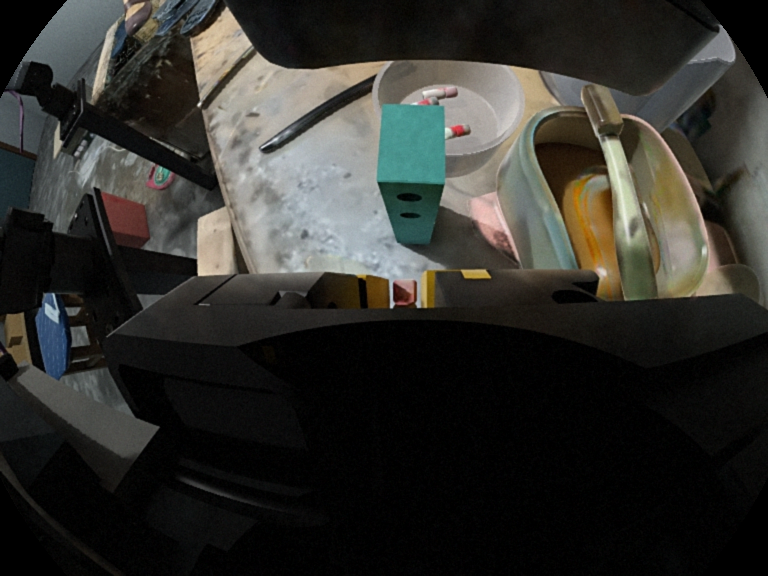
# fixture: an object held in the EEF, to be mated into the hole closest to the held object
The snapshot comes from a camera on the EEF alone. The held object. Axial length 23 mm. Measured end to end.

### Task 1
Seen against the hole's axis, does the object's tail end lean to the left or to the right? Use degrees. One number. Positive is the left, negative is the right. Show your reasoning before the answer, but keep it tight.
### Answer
Leading end at (404, 279)
10 mm back along its center line: (405, 308)
If it were straight, that would be at (403, 309)
The difference has a component of 2.0 px to the right
At about 2.93 px/mm, that's 2.0 / 2.93 = 0.7 mm
Its tail end leans asin(0.7 / 10) = 4° that way, so its leading end points to the left
Final answer: -4
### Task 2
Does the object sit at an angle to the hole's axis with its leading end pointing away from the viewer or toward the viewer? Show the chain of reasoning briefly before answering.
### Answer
If it were straight, the object would be seen about 87° from end-on
It's seen about 93° from end-on
Its tail end leans 93 - 87 = 6° away from the viewer, so its leading end points toward the viewer
Final answer: toward
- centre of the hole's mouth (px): (409, 197)
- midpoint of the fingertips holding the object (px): (405, 293)
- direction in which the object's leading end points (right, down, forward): [-0.02, -1.00, -0.08]
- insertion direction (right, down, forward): [0.06, -1.00, 0.03]
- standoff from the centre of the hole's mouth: 28.5 mm
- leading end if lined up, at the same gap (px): (405, 279)
